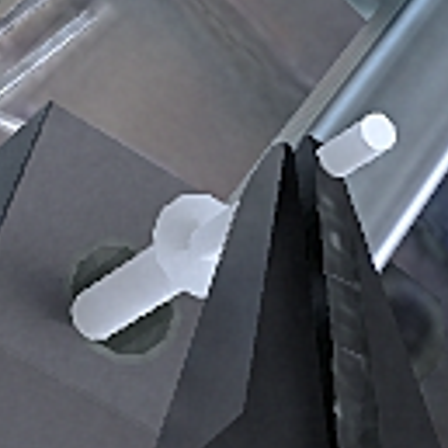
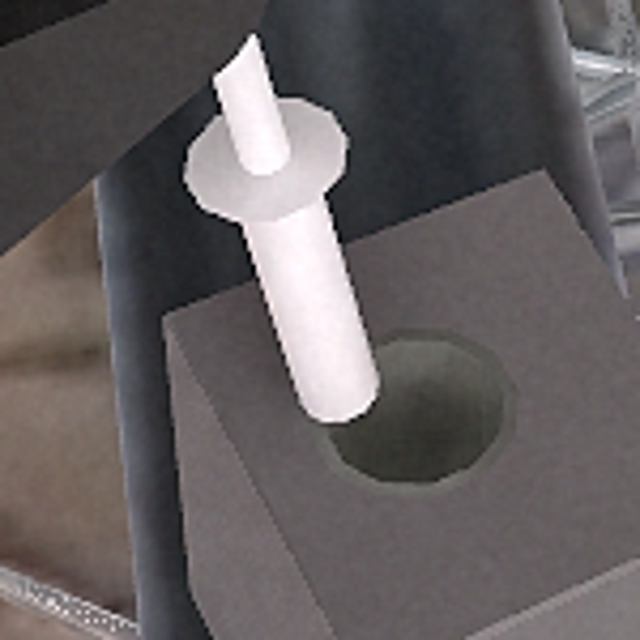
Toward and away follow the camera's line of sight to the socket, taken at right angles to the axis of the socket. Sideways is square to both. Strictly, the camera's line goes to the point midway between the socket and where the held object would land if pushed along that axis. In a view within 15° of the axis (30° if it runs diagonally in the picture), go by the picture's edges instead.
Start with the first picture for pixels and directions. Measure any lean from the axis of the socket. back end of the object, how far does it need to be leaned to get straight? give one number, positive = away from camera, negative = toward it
+9°

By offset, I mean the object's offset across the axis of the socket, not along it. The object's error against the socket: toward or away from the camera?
Toward
